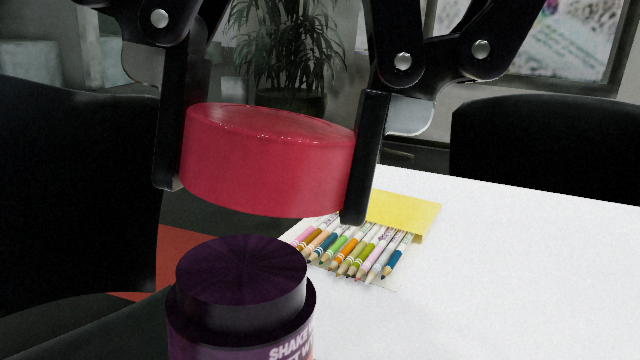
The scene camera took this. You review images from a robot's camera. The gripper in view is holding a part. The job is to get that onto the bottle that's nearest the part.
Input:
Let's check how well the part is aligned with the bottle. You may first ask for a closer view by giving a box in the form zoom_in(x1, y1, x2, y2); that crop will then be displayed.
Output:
zoom_in(40, 10, 390, 360)
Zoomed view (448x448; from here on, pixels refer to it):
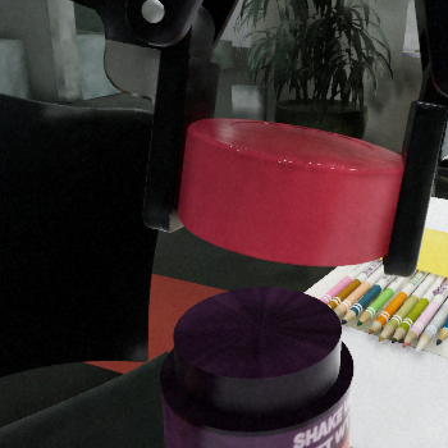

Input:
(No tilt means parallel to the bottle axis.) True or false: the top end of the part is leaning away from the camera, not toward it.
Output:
True

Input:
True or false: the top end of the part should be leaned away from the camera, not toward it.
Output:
False

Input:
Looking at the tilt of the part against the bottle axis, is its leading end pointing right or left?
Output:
left

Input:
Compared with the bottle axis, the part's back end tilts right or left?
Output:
right

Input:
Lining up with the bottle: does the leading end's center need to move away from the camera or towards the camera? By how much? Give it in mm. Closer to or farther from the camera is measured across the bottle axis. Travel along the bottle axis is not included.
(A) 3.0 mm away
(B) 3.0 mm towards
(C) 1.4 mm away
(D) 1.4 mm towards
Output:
A

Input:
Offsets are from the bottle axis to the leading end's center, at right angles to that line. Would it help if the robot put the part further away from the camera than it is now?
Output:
Yes
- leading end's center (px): [288, 224]
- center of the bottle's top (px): [259, 326]
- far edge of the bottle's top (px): [261, 286]
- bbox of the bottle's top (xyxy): [174, 287, 341, 378]
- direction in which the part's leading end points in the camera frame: [-0.19, 0.94, 0.27]
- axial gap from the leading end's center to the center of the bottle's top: 29.3 mm
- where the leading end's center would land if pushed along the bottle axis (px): [286, 332]
